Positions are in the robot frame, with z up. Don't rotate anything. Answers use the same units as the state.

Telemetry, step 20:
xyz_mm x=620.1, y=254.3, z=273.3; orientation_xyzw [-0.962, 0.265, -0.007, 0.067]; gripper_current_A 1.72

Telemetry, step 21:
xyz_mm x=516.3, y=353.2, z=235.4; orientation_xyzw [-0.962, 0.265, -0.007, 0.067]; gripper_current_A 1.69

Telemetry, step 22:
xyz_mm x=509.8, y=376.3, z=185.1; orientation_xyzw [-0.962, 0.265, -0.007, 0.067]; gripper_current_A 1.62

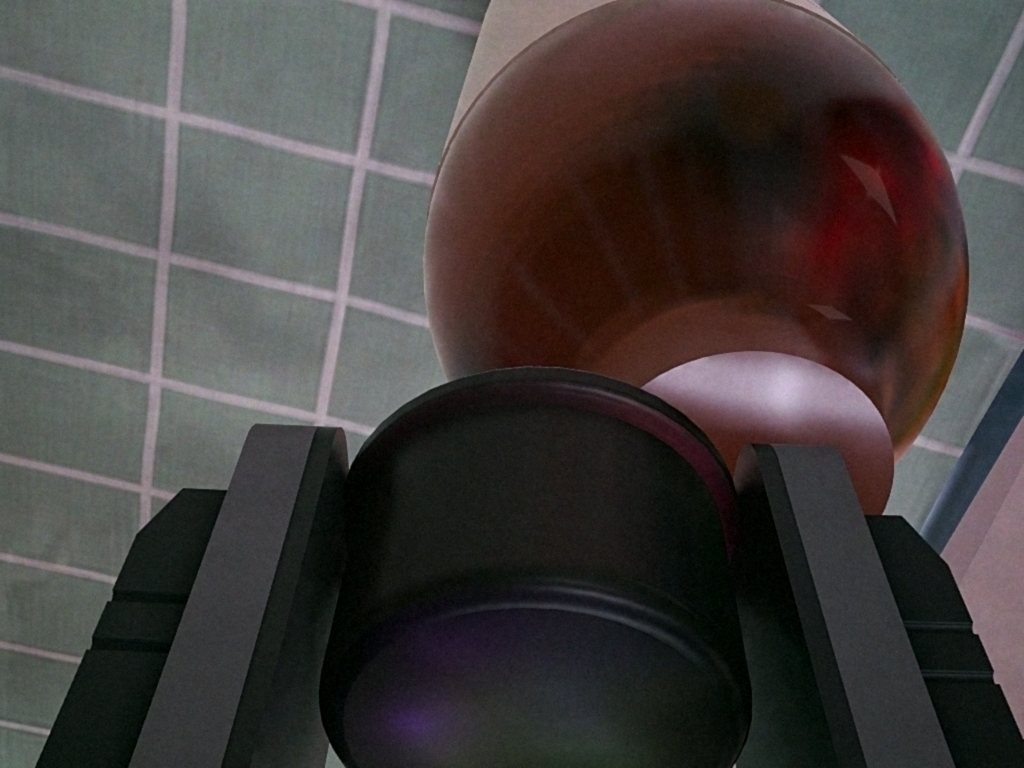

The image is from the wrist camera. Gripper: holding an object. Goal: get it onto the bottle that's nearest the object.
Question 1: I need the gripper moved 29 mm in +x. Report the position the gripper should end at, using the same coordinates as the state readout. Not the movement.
x=538.8, y=376.3, z=185.1
